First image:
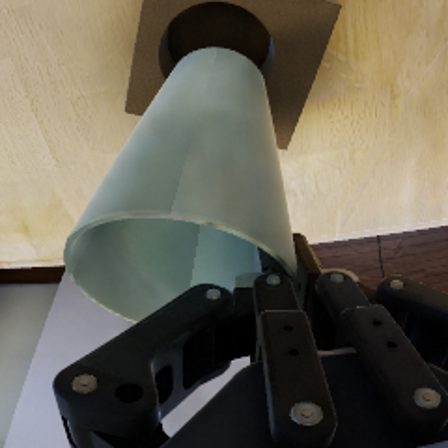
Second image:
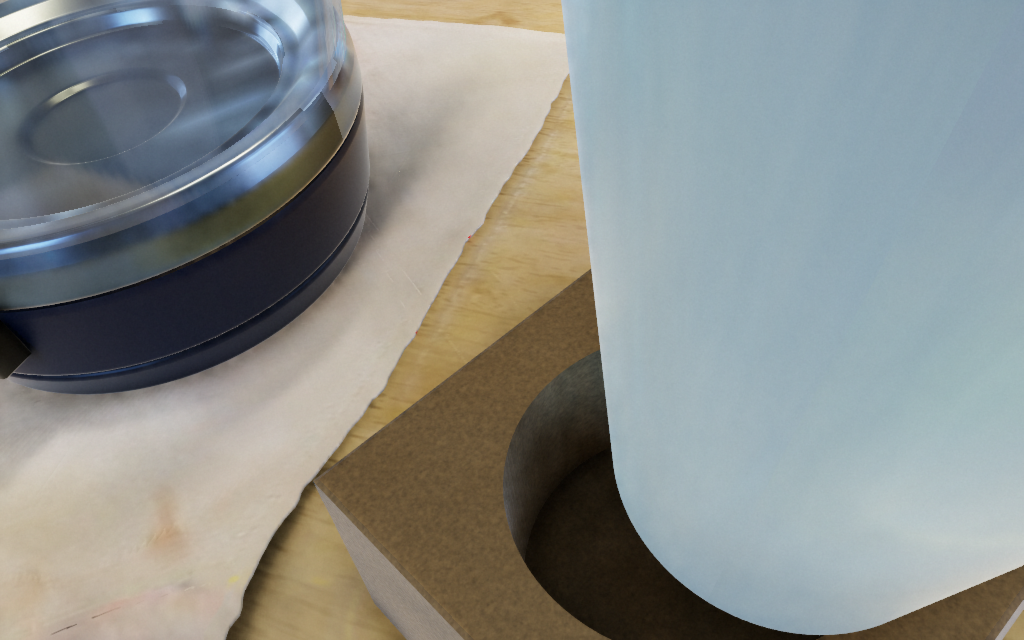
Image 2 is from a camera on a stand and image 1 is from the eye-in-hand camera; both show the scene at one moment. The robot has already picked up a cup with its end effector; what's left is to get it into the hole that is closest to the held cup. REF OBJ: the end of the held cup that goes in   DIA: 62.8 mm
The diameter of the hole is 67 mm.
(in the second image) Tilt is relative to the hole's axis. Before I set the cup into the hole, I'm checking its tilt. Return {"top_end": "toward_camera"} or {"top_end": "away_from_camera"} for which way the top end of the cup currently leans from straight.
{"top_end": "toward_camera"}
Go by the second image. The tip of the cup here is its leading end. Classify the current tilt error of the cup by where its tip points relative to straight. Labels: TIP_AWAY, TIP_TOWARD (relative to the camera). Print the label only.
TIP_AWAY
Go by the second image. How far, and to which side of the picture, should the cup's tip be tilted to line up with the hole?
8° to the right
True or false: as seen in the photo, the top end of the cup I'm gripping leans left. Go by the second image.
False
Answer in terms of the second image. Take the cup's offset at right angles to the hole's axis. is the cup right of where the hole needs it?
yes
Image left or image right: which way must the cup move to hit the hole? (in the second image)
Image left
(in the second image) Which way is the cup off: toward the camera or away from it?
Toward the camera, 3.3 mm.
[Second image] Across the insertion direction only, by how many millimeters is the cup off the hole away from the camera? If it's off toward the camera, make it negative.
-3.3 mm
